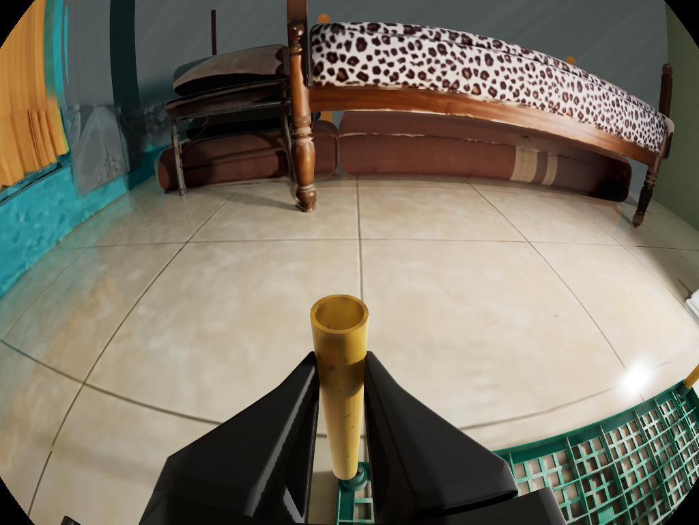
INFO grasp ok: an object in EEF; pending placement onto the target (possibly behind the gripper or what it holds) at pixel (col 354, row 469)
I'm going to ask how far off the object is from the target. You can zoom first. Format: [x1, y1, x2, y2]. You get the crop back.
[290, 410, 390, 510]
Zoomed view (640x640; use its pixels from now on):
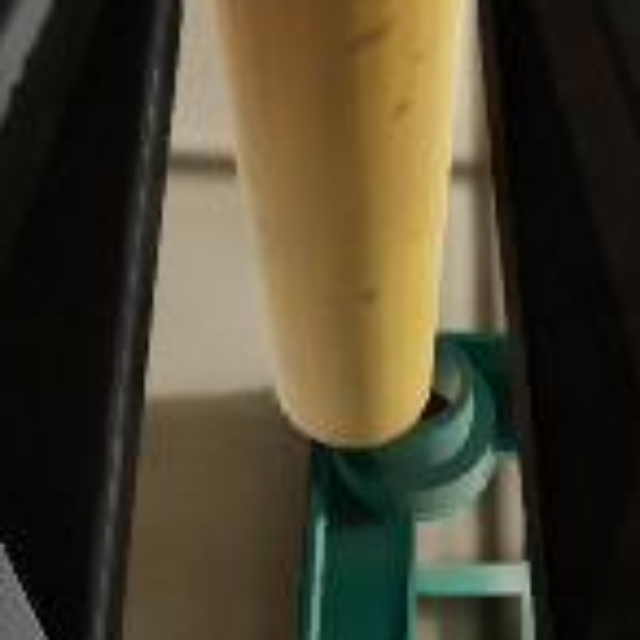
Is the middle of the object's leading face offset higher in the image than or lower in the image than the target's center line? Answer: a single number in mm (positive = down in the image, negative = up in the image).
0.5
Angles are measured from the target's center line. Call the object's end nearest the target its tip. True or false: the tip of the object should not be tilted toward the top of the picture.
False
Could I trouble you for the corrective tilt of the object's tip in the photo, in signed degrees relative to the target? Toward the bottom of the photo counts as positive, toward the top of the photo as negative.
-1.8°
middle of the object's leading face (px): (352, 379)
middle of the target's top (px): (412, 380)
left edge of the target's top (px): (350, 380)
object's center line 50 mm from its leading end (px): (347, 255)
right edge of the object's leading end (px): (430, 379)
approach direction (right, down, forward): [0.01, 0.83, 0.55]
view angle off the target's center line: 14.4°
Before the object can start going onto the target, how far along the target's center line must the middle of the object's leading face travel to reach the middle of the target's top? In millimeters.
Can't tell exactly from nearly end-on: roughly 0 to 22 mm. A look from the side would settle it.
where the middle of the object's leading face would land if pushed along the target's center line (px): (353, 384)
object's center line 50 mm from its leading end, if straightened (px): (340, 268)
